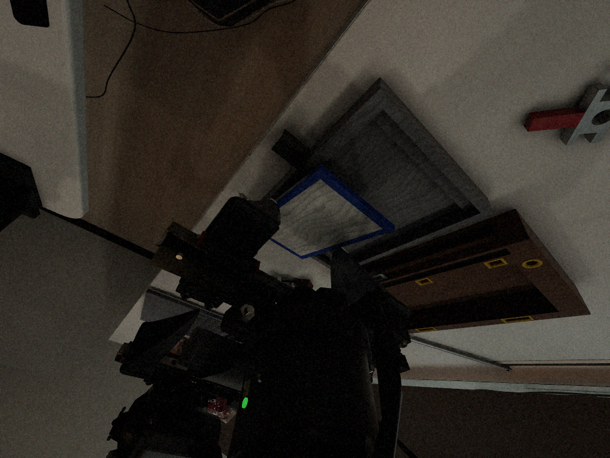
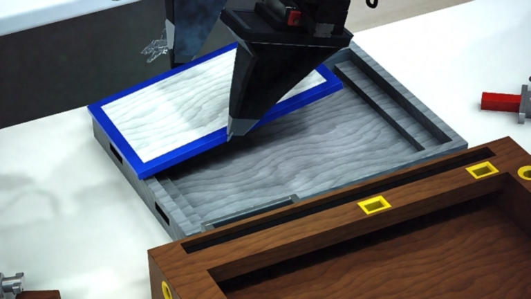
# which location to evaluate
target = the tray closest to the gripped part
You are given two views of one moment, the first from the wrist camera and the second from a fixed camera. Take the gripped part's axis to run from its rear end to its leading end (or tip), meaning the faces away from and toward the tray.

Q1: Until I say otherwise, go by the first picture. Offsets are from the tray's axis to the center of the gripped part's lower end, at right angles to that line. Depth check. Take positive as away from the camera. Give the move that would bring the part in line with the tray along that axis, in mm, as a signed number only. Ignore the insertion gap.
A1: -3.9

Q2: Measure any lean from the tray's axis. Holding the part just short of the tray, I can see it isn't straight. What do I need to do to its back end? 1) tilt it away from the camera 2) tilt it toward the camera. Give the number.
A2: 2

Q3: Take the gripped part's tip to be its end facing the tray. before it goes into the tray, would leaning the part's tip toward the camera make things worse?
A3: yes

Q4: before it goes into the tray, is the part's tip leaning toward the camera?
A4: yes

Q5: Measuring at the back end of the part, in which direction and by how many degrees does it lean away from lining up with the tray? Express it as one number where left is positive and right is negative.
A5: +6°

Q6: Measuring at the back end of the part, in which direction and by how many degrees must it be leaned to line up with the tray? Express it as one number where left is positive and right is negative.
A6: -6°

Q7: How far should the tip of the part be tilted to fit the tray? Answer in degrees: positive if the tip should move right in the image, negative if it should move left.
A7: -6°

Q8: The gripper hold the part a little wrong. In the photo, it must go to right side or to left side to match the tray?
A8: Right side

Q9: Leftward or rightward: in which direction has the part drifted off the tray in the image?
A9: Leftward
